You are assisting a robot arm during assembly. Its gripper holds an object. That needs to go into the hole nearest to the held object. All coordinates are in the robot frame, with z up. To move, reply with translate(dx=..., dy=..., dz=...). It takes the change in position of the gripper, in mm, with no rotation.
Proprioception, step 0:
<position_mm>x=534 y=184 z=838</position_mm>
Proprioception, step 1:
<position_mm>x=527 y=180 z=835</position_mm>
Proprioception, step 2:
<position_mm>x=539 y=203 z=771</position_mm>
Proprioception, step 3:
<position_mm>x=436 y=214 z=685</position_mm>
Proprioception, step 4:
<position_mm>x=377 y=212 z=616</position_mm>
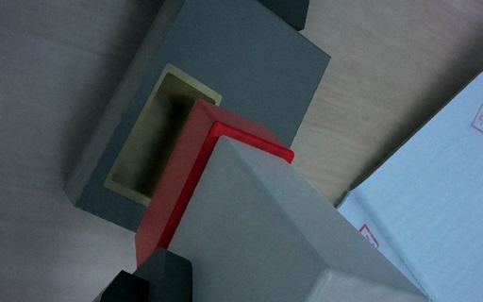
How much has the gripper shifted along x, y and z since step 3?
x=-59 y=-2 z=-69
